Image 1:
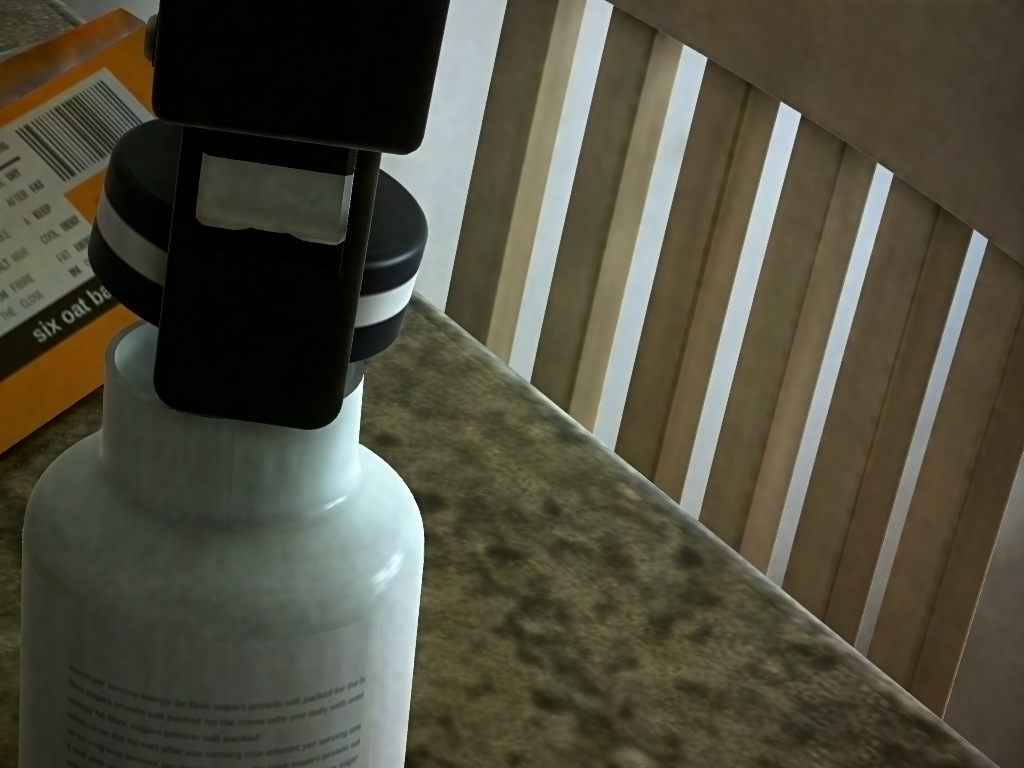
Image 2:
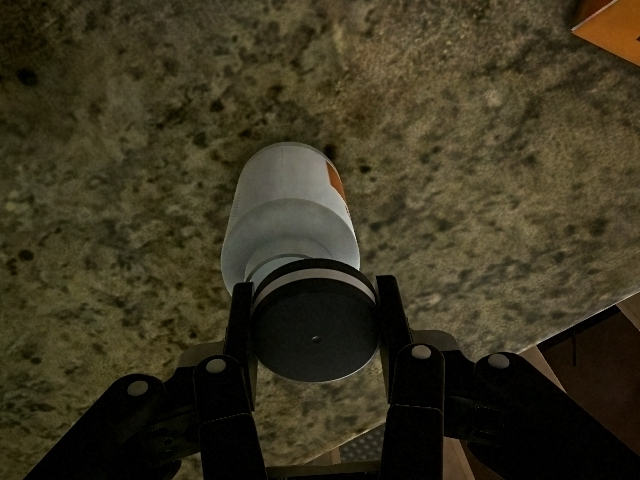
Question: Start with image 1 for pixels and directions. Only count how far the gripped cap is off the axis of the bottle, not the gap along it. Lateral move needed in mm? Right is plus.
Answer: -0.8 mm

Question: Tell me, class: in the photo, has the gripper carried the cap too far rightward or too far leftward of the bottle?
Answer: It has carried it too far rightward.

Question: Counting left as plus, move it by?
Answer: 0.8 mm

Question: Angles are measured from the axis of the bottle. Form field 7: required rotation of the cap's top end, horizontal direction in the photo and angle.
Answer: Left, 11°

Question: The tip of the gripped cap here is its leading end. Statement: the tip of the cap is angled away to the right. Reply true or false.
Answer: false

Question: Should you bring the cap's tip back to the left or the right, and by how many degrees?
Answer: The right, 11°

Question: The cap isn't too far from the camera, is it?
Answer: Yes, it is.
